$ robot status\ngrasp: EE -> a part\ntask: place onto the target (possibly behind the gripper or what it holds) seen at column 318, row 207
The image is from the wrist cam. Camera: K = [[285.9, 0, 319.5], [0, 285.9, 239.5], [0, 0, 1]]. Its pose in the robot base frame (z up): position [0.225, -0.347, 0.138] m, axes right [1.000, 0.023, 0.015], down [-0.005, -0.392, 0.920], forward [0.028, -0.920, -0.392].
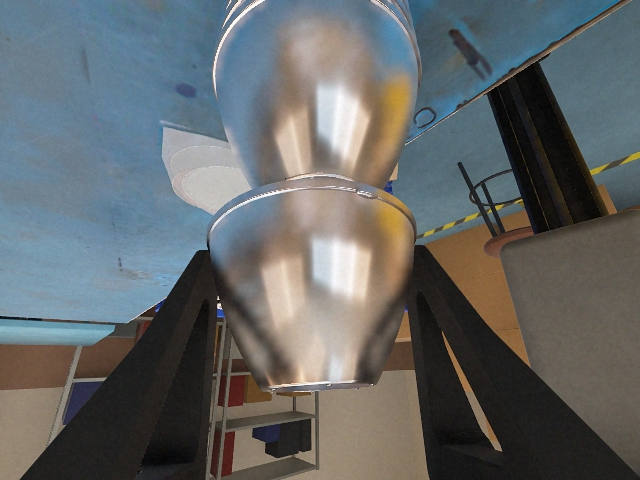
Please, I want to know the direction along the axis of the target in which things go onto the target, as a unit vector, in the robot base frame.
[0.00, 0.00, -1.00]

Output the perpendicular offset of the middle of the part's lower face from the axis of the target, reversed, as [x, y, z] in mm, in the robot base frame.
[1.7, 20.1, 0.0]

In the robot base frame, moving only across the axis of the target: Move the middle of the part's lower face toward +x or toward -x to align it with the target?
+x

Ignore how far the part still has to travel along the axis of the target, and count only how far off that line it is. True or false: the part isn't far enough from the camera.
False

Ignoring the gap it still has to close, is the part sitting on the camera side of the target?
No

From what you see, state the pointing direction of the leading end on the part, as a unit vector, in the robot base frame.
[-0.03, -0.13, -0.99]

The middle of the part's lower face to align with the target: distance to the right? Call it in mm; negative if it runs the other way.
2.0

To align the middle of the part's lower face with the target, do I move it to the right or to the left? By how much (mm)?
right, 2.0 mm

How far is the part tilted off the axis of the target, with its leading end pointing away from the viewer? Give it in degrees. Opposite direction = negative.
7

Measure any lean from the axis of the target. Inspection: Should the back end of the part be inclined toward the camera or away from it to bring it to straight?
The back end should be inclined 7° away from the camera.

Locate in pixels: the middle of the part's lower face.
(313, 246)

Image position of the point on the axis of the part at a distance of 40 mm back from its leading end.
(318, 369)

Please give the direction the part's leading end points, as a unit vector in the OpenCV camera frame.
[-0.05, -0.86, 0.50]

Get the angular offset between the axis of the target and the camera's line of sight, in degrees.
60°

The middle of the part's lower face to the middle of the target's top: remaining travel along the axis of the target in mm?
4.6 mm

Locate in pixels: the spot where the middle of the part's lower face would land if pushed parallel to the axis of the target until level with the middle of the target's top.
(312, 234)
